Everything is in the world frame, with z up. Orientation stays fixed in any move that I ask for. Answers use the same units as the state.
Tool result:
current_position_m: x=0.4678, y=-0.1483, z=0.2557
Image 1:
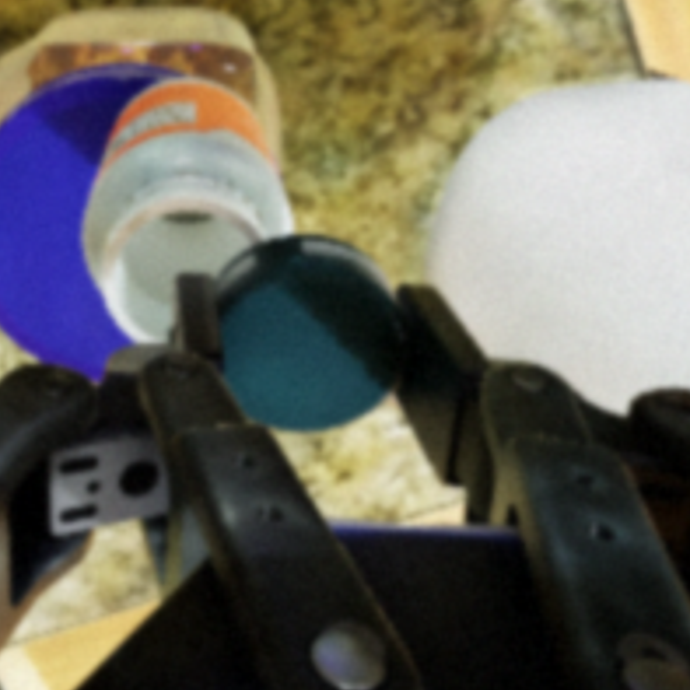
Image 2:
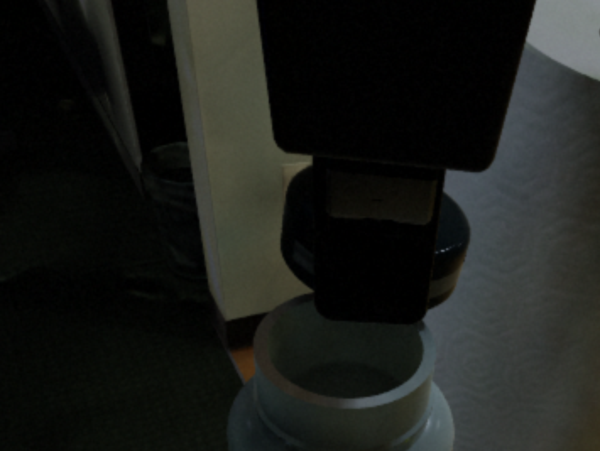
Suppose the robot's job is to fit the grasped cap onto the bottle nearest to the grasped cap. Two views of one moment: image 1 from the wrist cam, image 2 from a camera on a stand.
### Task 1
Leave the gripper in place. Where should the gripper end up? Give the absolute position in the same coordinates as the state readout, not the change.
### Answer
x=0.4678, y=-0.1483, z=0.2557
